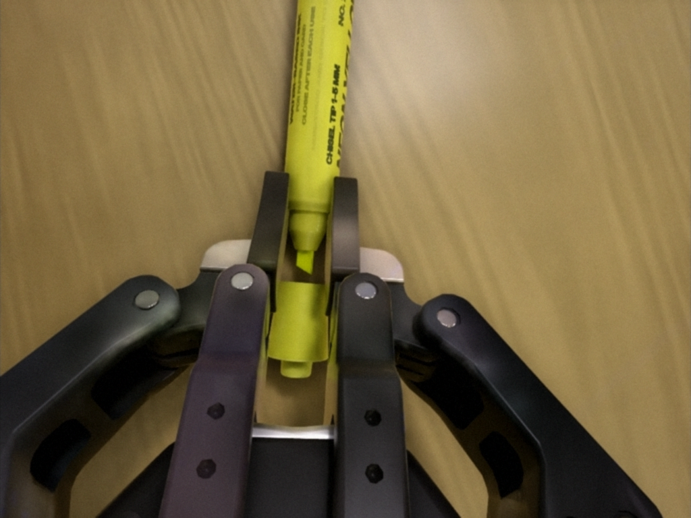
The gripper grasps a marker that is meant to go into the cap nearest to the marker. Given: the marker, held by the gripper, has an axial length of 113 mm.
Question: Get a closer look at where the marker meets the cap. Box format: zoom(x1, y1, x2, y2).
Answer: zoom(240, 170, 370, 300)
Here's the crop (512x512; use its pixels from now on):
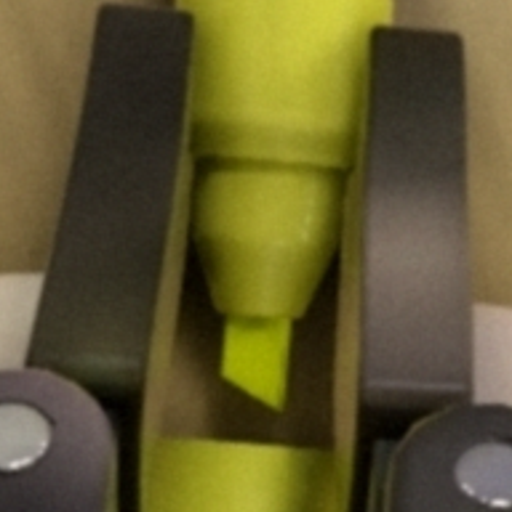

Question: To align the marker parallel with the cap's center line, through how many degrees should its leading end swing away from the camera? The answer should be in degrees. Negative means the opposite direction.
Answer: -8

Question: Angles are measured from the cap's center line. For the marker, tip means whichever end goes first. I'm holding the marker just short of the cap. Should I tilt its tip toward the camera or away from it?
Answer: Toward the camera.
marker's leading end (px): (263, 408)
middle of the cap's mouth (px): (250, 444)
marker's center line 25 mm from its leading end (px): (289, 95)
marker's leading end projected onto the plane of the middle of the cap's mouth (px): (259, 445)
